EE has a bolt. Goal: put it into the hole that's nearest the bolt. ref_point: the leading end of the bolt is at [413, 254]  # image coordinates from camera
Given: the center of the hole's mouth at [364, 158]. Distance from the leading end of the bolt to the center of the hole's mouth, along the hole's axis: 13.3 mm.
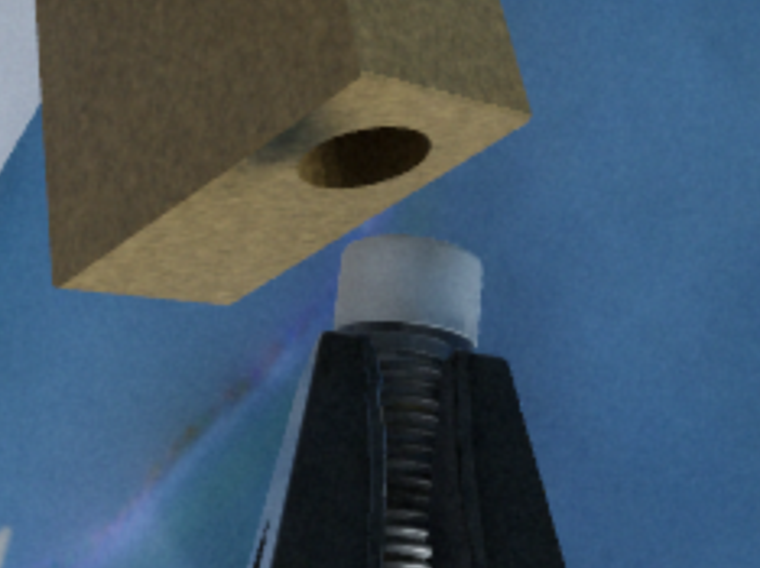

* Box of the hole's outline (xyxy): [296, 126, 431, 188]
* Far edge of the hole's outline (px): [370, 185]
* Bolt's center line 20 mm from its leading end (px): [390, 485]
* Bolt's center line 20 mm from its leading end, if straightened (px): [460, 478]
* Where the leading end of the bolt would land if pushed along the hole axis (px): [385, 125]

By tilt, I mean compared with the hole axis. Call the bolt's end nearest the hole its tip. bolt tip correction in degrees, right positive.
-17

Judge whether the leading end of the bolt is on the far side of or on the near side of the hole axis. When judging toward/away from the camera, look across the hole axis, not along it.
Near side

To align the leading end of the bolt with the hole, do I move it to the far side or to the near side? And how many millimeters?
Far side, 6.7 mm

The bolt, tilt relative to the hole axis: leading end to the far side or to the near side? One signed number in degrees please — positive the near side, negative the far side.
3
